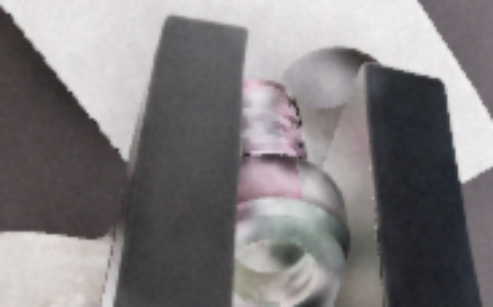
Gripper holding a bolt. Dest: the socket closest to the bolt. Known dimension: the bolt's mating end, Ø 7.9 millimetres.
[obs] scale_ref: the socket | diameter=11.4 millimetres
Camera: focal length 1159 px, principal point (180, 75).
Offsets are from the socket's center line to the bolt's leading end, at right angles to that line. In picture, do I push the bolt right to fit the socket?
Yes
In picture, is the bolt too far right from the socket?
No
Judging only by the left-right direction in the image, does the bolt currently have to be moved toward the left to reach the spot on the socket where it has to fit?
No
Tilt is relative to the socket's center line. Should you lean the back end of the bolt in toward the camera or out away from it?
toward
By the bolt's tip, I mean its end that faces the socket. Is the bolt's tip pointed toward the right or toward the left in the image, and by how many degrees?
Toward the right, 1.7°
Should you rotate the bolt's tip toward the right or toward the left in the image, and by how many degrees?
Toward the left, 1.7°
